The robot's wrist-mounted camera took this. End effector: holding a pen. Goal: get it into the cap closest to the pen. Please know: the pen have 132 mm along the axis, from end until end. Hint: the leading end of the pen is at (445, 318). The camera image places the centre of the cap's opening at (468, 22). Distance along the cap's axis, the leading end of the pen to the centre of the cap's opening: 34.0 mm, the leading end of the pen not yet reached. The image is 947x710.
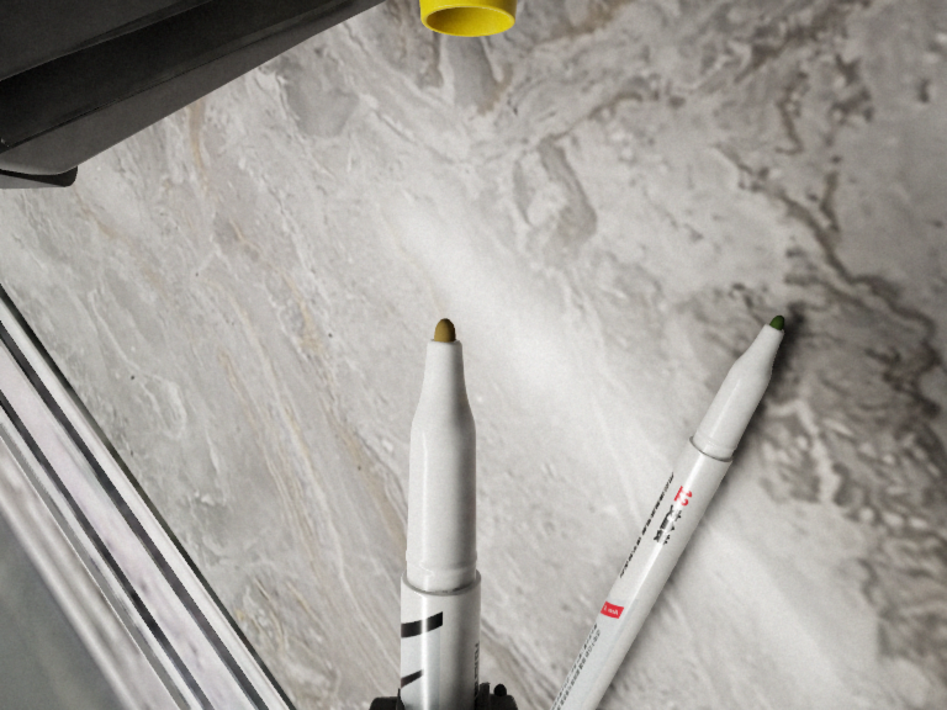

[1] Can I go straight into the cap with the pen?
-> Not yet. Move the pen 2 mm right and 3 mm away from the camera. Then guide it straight in.
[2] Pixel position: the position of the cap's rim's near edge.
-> (469, 7)
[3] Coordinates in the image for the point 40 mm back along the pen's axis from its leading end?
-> (440, 632)
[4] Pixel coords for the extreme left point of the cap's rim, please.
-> (426, 21)
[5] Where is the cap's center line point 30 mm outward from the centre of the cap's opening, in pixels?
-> (466, 283)
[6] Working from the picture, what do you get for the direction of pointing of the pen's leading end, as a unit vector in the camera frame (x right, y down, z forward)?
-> [0.02, -0.99, -0.15]
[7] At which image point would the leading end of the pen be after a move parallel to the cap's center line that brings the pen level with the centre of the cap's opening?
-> (446, 14)
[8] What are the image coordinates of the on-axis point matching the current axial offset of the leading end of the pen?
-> (466, 316)
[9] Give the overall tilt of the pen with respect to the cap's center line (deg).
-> 1 degree
